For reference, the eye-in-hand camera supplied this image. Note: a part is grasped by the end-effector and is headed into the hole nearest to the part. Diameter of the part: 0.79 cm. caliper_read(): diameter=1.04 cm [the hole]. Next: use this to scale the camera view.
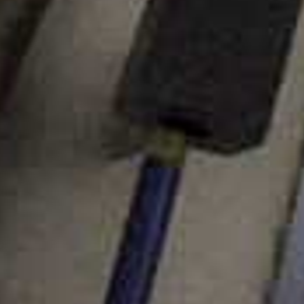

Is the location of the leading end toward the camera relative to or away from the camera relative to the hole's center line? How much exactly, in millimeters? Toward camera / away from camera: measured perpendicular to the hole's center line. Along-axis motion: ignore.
Hard to tell from this view: probably between 3.0 mm toward and 8.0 mm away. A closer look or another angle would help.

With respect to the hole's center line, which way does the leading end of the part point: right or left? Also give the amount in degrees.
2° left

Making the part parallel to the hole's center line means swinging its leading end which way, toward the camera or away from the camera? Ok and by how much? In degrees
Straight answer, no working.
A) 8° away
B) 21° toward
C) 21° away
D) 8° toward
D

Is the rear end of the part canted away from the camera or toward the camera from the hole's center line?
toward
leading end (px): (170, 135)
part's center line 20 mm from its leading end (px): (145, 230)
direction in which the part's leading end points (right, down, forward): [0.23, -0.94, 0.25]
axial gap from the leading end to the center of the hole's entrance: 1.6 mm
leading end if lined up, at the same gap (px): (183, 135)
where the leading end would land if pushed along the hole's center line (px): (173, 128)
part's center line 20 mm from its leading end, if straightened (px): (141, 232)
